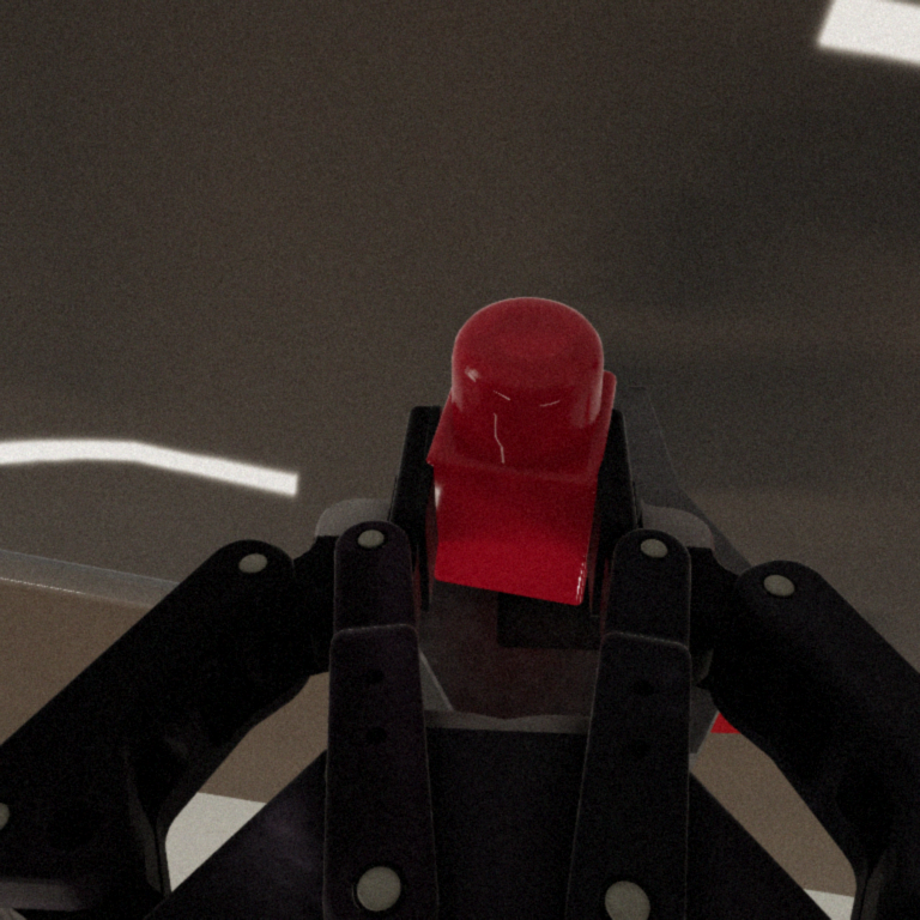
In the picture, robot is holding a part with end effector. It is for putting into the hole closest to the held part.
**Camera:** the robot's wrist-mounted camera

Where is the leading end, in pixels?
(519, 534)

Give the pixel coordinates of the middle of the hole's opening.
(574, 582)

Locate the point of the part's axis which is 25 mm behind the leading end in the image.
(523, 457)

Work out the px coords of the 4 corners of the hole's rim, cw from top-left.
(499, 520), (643, 524), (658, 652), (496, 647)

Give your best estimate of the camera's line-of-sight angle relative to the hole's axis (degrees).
35 degrees

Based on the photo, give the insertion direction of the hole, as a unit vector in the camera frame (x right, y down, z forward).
[0.02, 0.67, 0.74]

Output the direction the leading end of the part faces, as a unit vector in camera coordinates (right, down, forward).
[0.02, 0.67, 0.74]

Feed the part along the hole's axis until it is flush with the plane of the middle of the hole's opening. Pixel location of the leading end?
(517, 572)

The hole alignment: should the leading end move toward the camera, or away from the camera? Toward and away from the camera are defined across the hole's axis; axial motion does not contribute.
toward

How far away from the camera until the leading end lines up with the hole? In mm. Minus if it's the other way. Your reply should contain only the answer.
-1

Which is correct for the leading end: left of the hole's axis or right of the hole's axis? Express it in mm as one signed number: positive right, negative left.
-13

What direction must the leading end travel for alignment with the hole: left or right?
right

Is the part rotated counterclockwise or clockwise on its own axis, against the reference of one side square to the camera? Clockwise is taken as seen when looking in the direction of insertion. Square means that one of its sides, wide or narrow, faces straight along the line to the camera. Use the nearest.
clockwise

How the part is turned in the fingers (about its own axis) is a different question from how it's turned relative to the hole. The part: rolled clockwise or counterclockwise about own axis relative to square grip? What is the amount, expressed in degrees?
clockwise, 10 degrees

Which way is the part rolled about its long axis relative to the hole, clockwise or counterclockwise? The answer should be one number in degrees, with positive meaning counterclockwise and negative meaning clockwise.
-10

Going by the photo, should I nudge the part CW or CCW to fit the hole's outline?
Nudge it 10° CCW.

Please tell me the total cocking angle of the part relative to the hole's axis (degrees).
0 degrees
